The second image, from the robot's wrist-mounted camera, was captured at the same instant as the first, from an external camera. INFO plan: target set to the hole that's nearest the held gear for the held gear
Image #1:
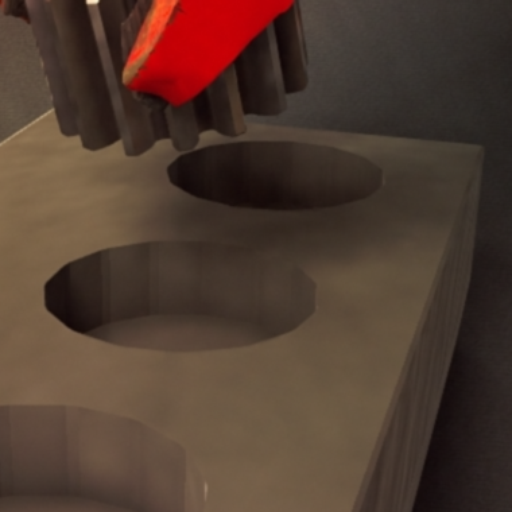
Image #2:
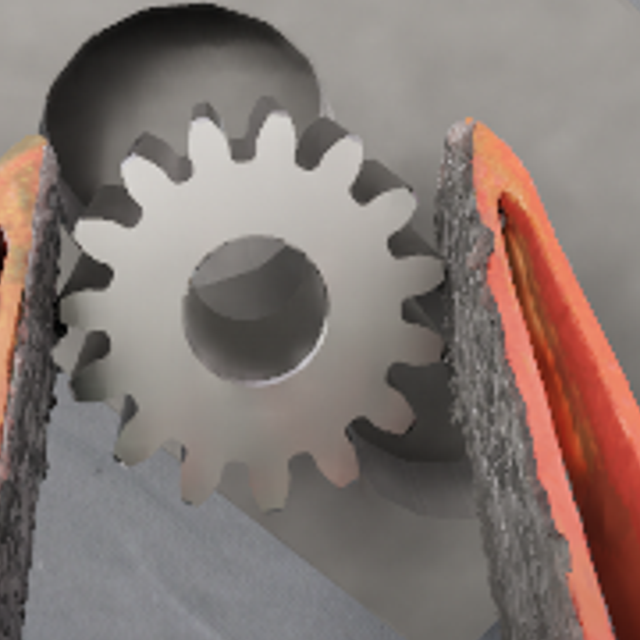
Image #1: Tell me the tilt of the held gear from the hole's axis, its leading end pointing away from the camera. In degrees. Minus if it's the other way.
9

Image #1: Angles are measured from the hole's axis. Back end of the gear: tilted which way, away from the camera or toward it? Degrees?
Toward the camera, 9°
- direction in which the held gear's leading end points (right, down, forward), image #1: [0.20, 0.81, 0.55]
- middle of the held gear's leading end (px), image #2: (246, 259)
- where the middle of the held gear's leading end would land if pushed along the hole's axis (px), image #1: (181, 274)
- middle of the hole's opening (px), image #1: (181, 290)
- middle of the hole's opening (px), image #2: (188, 148)
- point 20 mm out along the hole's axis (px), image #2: (193, 200)
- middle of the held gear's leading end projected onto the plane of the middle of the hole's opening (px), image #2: (229, 166)
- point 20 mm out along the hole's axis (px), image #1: (182, 178)
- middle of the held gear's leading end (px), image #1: (183, 94)

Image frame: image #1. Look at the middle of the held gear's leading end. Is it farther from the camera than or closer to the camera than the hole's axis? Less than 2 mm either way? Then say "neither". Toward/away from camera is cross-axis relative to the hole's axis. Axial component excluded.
farther

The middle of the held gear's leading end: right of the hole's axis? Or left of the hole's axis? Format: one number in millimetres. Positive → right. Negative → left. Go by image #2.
6.0

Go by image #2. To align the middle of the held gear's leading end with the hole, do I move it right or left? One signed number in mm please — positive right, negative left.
-6.0
